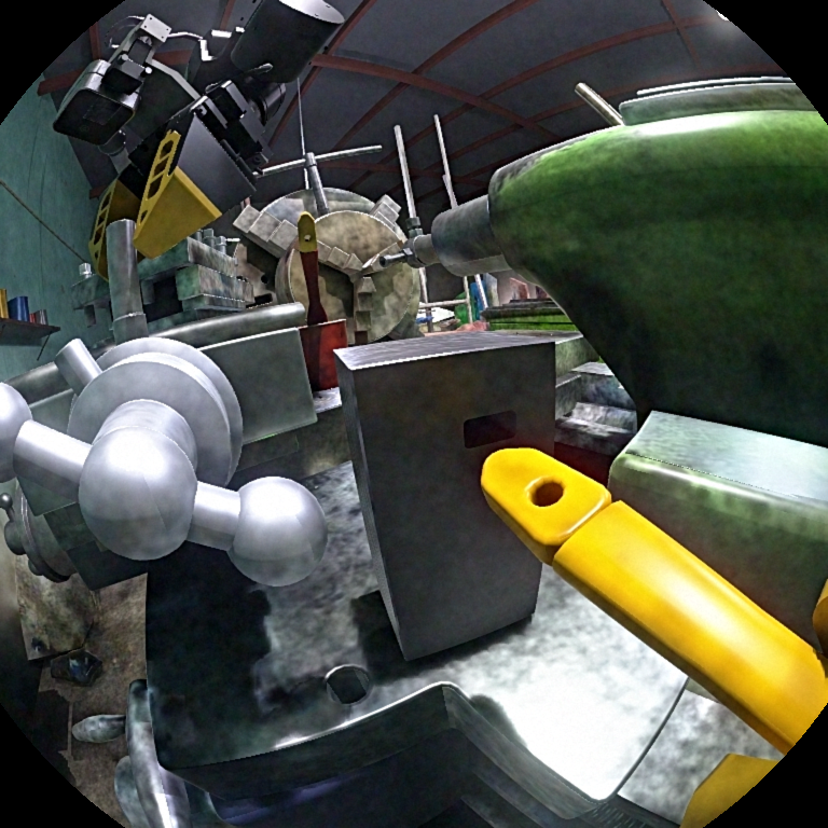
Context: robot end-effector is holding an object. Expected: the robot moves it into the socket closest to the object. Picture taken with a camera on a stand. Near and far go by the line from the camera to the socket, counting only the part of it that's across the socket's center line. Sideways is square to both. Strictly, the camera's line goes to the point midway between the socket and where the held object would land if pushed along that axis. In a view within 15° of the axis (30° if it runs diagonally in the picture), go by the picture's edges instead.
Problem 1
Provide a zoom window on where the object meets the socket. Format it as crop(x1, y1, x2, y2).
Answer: crop(350, 280, 760, 690)
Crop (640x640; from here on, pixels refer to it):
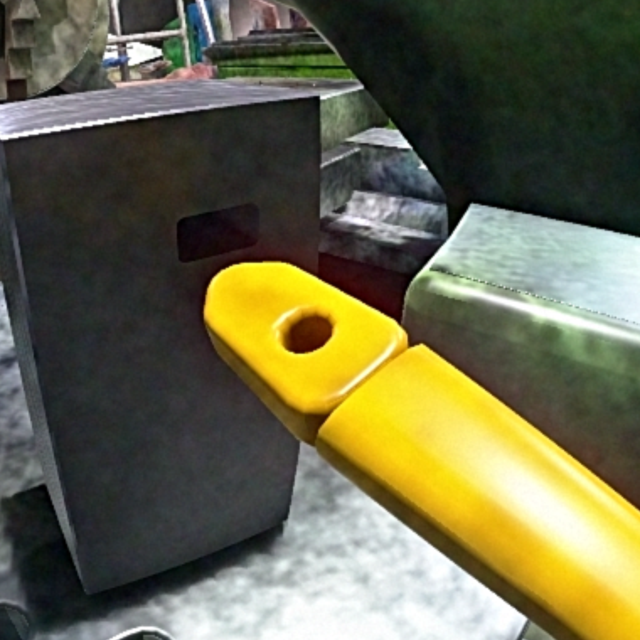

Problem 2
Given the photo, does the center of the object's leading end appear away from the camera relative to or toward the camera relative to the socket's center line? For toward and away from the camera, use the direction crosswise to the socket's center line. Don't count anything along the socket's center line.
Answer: toward

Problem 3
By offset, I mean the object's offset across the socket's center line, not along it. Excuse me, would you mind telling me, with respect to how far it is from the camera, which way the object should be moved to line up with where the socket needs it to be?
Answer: Farther from the camera

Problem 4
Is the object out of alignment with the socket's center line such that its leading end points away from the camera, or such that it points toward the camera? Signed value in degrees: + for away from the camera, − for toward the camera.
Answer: -1

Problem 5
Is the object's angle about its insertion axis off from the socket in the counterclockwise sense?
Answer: Yes.

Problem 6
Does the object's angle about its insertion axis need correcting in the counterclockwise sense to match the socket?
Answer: No.

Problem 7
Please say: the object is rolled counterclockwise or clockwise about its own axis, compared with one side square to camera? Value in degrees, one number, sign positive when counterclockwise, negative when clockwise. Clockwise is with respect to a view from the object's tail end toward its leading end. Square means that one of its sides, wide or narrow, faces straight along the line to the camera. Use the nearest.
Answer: -25
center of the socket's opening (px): [219, 232]
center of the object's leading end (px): [226, 287]
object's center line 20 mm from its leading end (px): [327, 365]
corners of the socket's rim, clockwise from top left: [175, 219], [258, 201], [258, 244], [178, 264]
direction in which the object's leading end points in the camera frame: [-0.31, -0.27, 0.91]
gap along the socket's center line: 15.0 mm
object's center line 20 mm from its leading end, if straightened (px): [325, 365]
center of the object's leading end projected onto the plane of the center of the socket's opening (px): [176, 249]
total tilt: 1°
